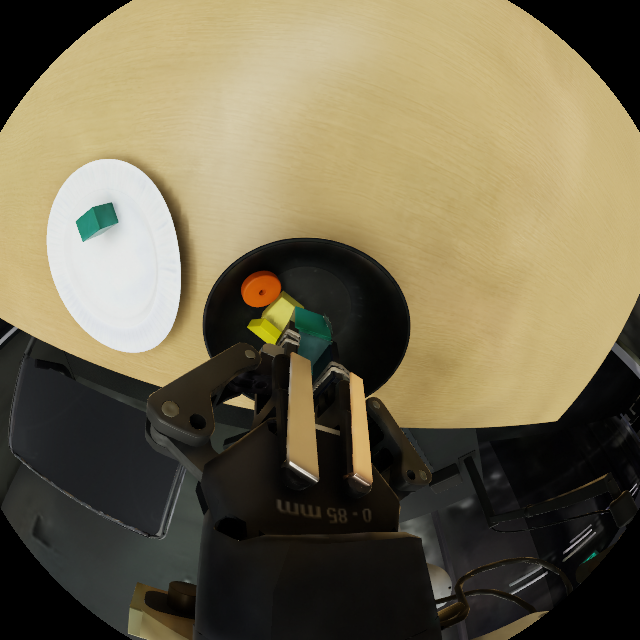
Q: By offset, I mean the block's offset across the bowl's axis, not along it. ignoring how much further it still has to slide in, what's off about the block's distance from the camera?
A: it's too close

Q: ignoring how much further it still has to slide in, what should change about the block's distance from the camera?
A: make it farther

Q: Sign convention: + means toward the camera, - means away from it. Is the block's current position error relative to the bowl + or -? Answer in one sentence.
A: The error is +.

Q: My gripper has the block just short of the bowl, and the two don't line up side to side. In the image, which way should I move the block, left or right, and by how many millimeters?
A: Right, 2.6 mm

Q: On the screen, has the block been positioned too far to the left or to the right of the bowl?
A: It has been positioned too far to the left.

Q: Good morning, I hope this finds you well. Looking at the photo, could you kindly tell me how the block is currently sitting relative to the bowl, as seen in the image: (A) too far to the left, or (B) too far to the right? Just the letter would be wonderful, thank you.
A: A

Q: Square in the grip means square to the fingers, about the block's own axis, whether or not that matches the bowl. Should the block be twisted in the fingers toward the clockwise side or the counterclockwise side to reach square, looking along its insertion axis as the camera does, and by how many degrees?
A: the clockwise side, 7.4 degrees
